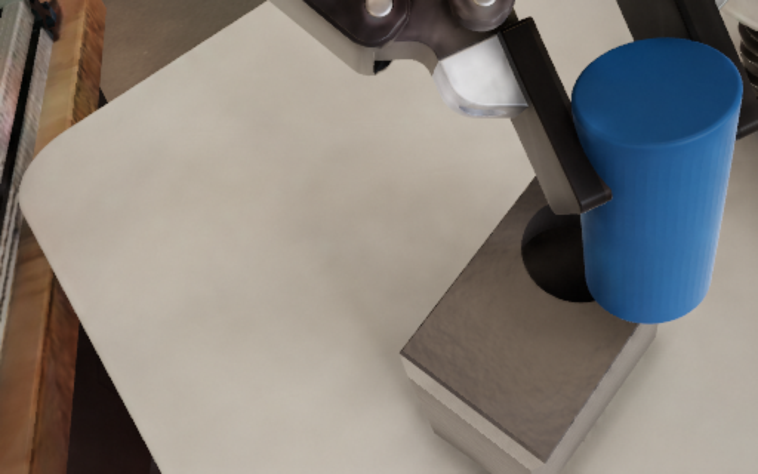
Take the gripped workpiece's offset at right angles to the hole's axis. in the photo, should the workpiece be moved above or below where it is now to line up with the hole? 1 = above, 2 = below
1
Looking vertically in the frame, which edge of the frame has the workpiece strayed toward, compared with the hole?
The bottom edge
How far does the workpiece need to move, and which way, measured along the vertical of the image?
11 mm toward the top
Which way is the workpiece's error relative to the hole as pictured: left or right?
Right
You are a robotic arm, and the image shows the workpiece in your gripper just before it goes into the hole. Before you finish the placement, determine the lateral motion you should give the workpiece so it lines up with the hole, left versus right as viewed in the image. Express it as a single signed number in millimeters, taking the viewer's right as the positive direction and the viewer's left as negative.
-14 mm
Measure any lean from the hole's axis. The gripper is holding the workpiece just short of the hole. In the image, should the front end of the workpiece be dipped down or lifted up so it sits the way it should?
up
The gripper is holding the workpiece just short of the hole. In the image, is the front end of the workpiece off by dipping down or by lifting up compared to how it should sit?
down
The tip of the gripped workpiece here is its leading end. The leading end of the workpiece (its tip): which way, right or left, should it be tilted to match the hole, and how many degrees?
Left, 10°
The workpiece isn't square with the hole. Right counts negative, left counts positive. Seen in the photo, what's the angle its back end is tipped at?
10°
